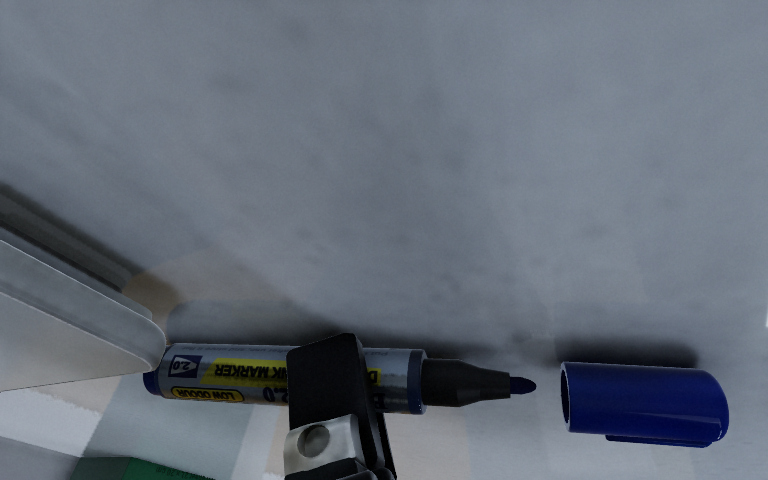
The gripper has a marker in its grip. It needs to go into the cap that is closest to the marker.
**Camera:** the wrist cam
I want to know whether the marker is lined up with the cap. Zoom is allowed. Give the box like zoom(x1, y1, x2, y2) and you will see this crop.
zoom(420, 280, 620, 480)
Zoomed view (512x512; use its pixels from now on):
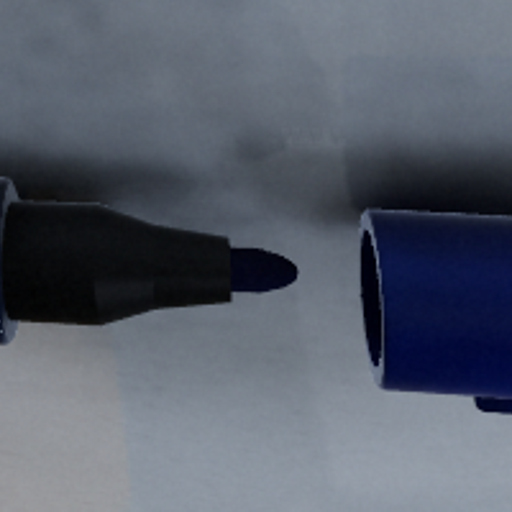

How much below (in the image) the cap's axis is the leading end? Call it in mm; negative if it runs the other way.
-2.1

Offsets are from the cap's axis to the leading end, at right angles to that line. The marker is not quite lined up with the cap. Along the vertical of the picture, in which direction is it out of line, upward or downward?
Upward
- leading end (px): [298, 272]
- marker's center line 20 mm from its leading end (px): [108, 264]
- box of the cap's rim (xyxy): [360, 228, 381, 367]
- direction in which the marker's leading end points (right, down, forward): [0.97, -0.04, -0.25]
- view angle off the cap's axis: 82.6°
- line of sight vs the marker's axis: 86.1°
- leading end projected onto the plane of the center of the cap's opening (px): [369, 276]
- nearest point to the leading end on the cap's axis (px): [299, 292]
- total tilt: 0.9°
